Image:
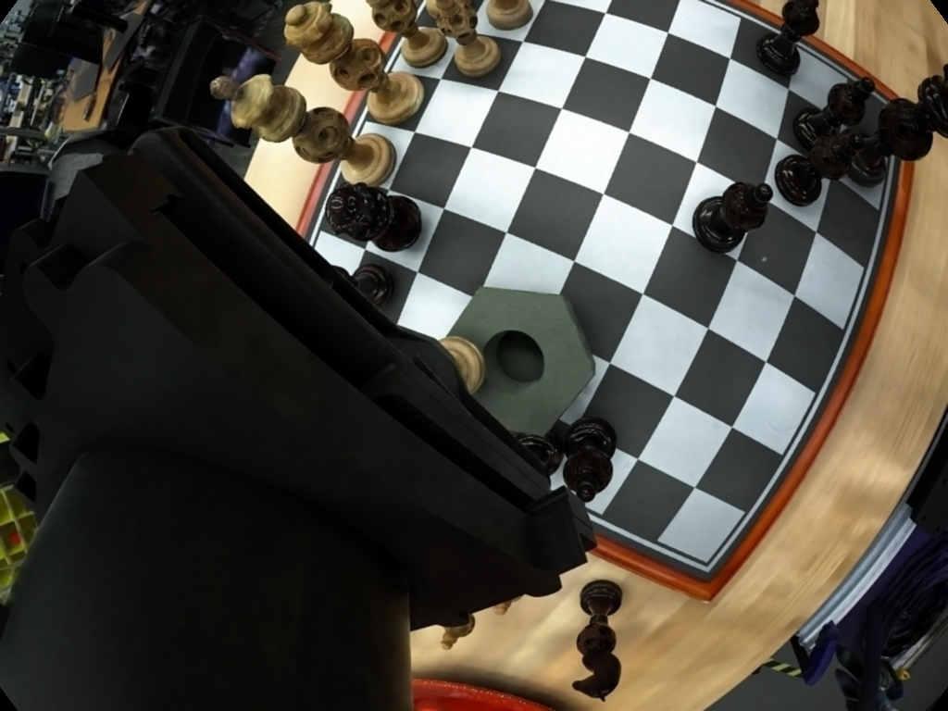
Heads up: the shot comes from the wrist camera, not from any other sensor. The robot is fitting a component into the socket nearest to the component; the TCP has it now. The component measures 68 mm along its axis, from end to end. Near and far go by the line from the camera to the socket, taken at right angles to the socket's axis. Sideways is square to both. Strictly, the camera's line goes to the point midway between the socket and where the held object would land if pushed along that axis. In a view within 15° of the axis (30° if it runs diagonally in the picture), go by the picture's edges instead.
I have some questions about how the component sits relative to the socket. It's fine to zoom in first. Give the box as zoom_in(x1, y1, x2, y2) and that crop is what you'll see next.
zoom_in(390, 200, 680, 490)
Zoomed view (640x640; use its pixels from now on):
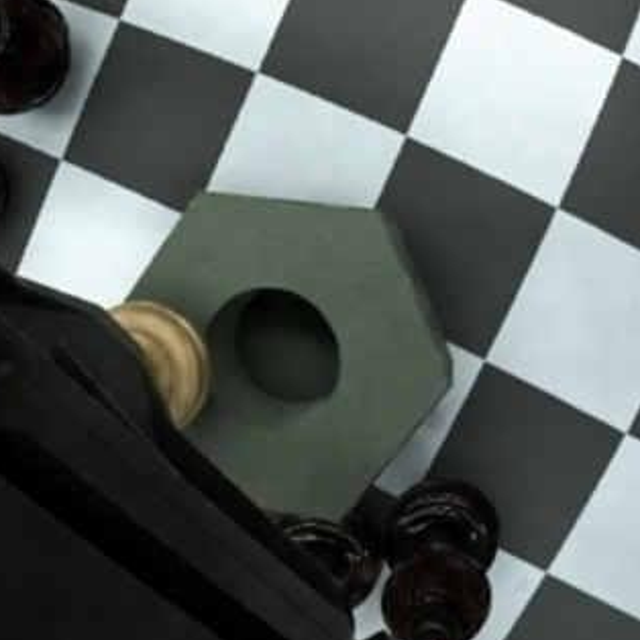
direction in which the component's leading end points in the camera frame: [0.30, -0.12, 0.95]
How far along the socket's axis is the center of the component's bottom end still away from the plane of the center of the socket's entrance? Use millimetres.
Can't tell exactly when looking along the axis: roughly 0 to 10 mm. A side view would settle it.
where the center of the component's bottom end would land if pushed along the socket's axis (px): x=156, y=363
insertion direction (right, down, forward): [0.30, -0.12, 0.95]
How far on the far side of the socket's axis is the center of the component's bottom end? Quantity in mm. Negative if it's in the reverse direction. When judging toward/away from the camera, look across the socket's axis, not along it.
+22.6
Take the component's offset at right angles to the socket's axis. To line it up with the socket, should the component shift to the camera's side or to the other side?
the camera's side
